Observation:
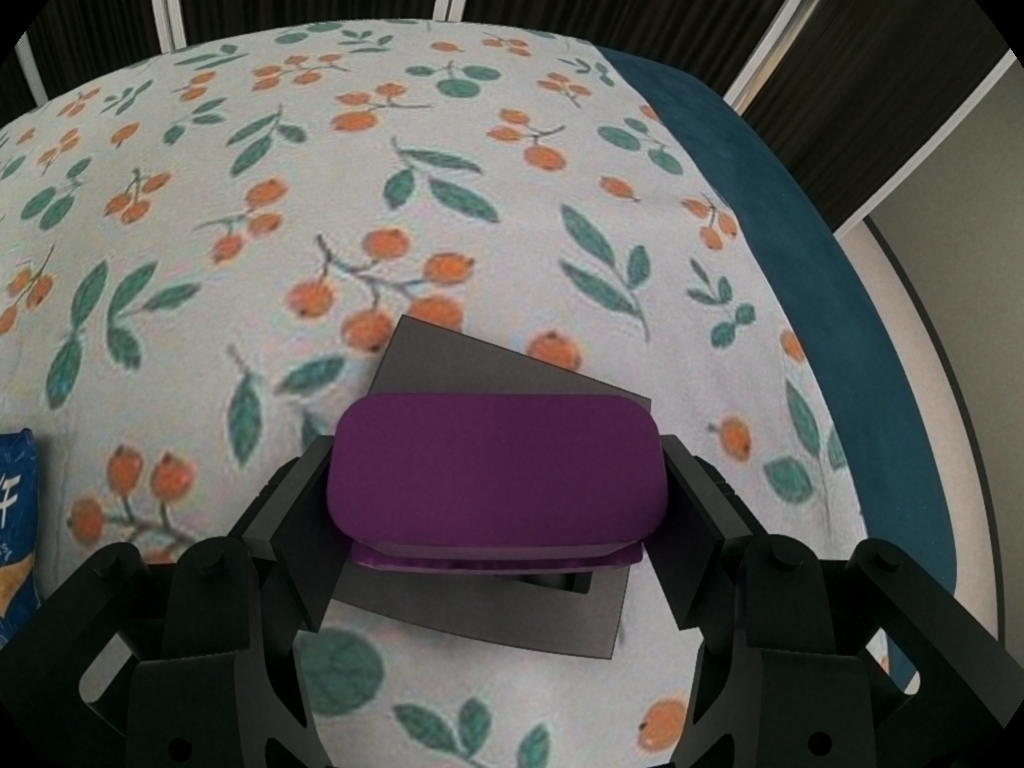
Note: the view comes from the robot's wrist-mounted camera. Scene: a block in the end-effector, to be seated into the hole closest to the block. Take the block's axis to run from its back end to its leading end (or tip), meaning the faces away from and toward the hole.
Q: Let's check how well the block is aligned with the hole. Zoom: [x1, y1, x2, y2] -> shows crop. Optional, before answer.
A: [220, 220, 750, 750]
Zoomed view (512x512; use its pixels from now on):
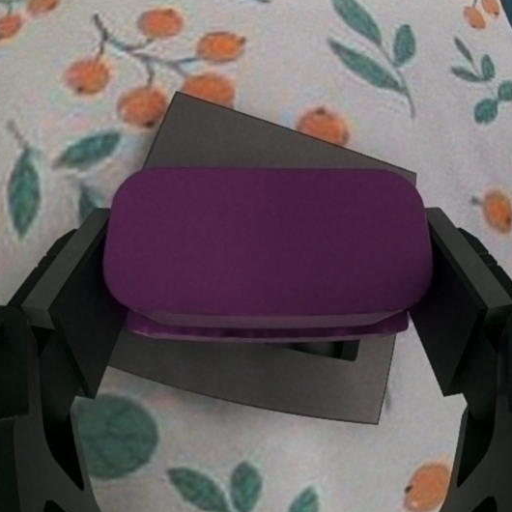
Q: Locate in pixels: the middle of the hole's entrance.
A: x=266, y=284
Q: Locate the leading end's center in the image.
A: x=267, y=284
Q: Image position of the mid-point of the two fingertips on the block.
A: x=267, y=249
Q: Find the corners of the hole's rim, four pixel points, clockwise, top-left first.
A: x=177, y=198, x=374, y=258, x=355, y=362, x=141, y=307
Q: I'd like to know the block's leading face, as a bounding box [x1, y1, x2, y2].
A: [148, 226, 386, 337]
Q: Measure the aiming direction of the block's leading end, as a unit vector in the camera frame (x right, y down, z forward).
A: [-0.04, 0.49, 0.87]
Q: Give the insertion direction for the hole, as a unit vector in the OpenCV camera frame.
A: [-0.25, 0.40, 0.88]
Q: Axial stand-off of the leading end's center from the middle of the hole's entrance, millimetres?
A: Can't tell exactly from nearly end-on: about 8 to 21 mm. A look from the side would settle it.
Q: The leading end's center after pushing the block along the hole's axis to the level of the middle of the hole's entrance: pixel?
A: x=259, y=287
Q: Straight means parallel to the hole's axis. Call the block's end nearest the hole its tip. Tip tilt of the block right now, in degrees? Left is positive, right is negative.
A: -12°
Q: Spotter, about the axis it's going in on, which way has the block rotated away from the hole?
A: Counterclockwise
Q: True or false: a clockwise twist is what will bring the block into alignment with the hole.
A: True
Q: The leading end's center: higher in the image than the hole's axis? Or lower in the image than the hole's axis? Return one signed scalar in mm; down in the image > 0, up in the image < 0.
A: 0.9
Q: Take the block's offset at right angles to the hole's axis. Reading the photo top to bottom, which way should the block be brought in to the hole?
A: Toward the top
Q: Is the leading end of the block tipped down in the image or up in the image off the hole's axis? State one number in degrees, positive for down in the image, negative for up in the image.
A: 5
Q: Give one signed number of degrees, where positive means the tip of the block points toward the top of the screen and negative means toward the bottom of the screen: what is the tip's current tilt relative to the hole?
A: -5
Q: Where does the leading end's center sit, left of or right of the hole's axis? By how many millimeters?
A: Left, 2.0 mm
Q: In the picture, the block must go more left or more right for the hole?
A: More right
